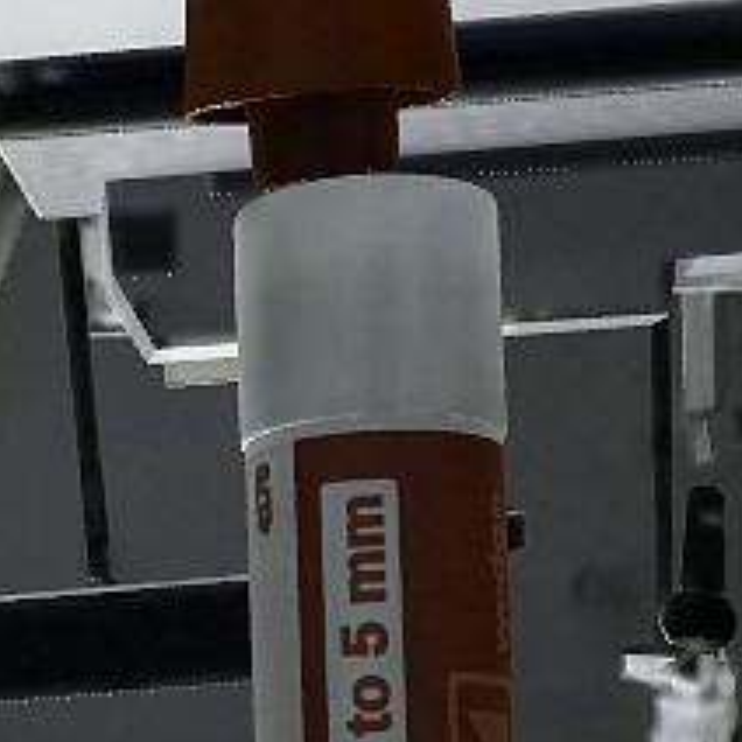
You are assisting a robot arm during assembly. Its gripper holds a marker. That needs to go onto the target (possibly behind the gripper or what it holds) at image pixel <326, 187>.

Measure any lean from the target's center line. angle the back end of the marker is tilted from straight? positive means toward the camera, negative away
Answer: +13°

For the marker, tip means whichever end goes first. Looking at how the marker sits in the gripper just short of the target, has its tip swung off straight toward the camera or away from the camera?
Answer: Its tip has swung 13° away from the camera.

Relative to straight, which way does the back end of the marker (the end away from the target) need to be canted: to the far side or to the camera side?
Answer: Far side

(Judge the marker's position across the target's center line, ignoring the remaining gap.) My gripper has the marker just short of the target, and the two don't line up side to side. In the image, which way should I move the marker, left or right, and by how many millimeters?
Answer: Left, 2 mm

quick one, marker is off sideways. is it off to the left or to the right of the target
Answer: to the right
